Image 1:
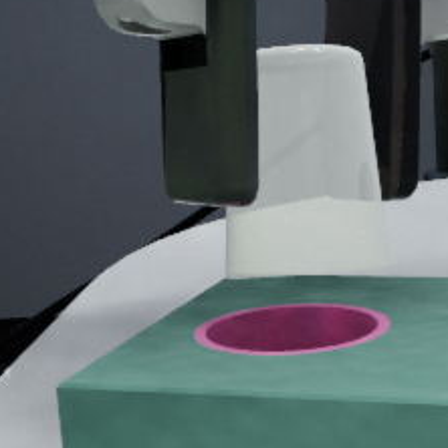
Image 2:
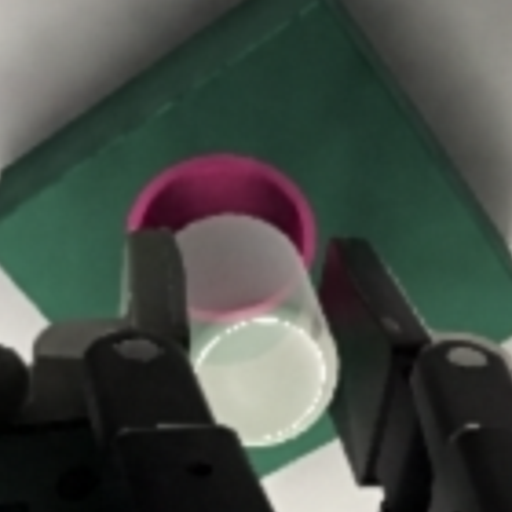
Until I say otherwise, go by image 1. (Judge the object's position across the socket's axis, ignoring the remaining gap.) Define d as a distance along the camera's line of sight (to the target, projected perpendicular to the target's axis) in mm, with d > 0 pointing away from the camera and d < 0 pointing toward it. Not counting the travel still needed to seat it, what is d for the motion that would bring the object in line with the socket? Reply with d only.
2.8
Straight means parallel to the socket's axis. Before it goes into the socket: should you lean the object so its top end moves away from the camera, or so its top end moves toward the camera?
toward
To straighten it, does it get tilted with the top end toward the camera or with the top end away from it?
Top toward
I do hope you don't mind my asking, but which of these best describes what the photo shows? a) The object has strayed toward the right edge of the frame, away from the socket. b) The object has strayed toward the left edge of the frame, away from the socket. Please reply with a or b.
a
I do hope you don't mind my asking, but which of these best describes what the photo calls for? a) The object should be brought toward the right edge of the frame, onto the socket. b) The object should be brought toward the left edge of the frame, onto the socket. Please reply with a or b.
b
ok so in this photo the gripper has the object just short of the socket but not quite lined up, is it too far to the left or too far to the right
too far to the right
